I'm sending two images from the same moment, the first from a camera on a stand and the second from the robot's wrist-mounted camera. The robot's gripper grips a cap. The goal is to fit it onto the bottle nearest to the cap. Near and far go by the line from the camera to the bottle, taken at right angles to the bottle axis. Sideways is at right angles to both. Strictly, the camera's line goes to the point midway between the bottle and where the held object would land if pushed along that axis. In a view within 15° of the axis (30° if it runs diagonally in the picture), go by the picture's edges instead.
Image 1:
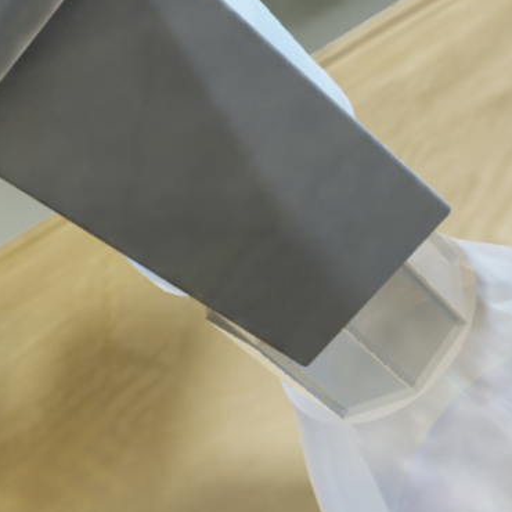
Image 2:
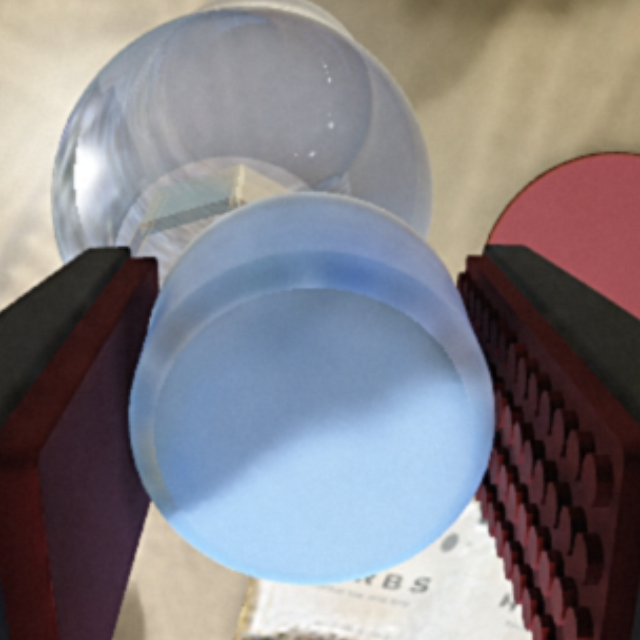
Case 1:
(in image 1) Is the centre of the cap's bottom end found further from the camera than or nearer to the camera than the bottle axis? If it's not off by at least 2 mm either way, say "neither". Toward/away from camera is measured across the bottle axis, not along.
further
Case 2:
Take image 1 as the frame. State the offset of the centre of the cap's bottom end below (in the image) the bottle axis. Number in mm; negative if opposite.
-2
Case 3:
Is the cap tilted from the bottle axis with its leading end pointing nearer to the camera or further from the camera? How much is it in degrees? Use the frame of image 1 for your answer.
0°
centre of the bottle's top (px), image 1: (290, 247)
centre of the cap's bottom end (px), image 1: (244, 187)
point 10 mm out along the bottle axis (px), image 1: (240, 201)
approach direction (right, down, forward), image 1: [0.65, 0.48, 0.59]
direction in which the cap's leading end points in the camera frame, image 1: [0.63, 0.49, 0.60]
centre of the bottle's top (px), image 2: (221, 320)
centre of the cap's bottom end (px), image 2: (308, 342)
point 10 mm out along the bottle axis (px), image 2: (216, 353)
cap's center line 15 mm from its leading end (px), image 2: (311, 402)
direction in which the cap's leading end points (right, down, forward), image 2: [-0.03, -0.50, 0.86]
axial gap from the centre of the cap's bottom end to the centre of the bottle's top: 4 mm
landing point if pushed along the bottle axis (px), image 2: (307, 328)
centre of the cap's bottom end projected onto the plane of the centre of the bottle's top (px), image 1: (265, 206)
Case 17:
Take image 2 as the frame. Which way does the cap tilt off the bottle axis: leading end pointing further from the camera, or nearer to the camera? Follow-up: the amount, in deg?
1° nearer
